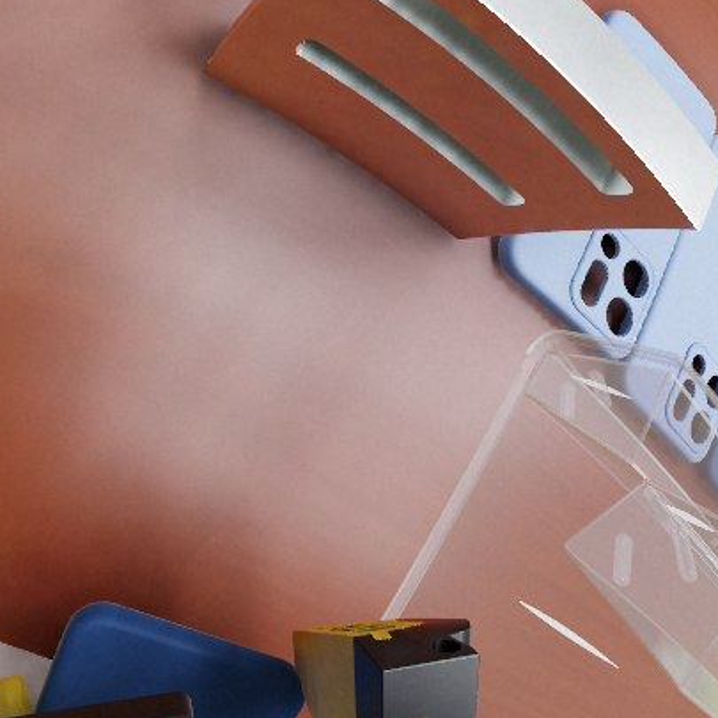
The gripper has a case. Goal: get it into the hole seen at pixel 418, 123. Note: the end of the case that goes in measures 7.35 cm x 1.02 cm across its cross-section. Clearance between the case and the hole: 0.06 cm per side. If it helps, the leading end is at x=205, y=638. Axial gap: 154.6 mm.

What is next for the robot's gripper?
Tilt the case's tail end 10.1° closer to the camera, pivoting on its leading end. Twist it 4.3° clockwise, as seen from its tail end. Move the case 13.8 mm left and 6.2 mm closer to the camera. Then push it straight in.
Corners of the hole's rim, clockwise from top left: x=292, y=51, x=309, y=36, x=528, y=203, x=504, y=206
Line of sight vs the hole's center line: 59.9°
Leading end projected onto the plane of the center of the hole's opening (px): x=459, y=157
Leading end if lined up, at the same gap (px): x=156, y=620
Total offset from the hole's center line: 15.2 mm
